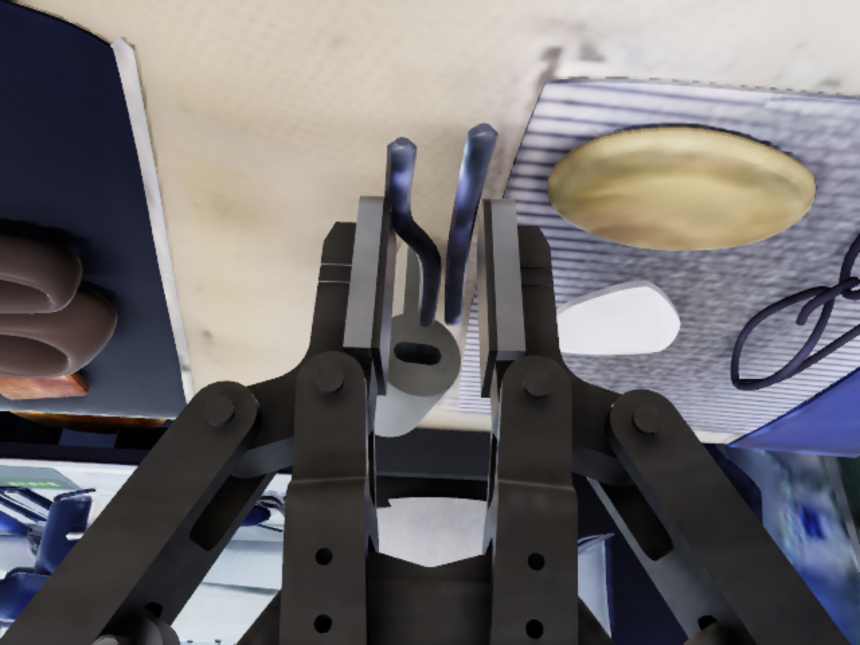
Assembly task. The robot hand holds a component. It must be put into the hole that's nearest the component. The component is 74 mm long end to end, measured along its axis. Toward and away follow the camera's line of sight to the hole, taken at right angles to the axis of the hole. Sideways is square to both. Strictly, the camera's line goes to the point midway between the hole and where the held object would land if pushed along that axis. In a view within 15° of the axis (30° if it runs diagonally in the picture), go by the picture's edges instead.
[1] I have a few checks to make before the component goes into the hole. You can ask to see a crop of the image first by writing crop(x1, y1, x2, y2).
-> crop(320, 220, 540, 440)
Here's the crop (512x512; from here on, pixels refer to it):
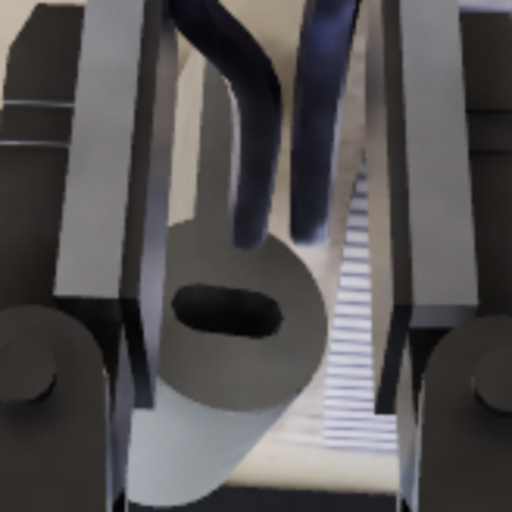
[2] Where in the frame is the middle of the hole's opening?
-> (227, 311)
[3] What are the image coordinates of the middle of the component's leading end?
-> (277, 241)
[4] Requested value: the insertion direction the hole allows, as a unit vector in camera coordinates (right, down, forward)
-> [-0.31, 0.46, 0.84]
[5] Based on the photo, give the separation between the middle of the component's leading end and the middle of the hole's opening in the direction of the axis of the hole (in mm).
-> 13.4 mm
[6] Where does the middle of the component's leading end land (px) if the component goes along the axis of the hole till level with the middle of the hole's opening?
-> (243, 289)
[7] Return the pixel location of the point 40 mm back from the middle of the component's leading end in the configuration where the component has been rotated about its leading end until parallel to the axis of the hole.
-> (407, 52)
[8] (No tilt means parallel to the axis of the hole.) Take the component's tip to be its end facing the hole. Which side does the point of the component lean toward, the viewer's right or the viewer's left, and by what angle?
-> The viewer's right, 13.1°
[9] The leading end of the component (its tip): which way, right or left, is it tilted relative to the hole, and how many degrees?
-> Right, 13.1°
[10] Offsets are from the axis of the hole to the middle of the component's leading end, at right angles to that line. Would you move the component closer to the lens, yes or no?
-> Yes
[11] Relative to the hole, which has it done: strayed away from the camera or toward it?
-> away
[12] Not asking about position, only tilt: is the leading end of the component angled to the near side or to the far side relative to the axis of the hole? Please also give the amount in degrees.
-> Far side, 8.1°
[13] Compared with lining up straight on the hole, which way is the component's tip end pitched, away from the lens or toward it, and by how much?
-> Away from the lens, 8.1°
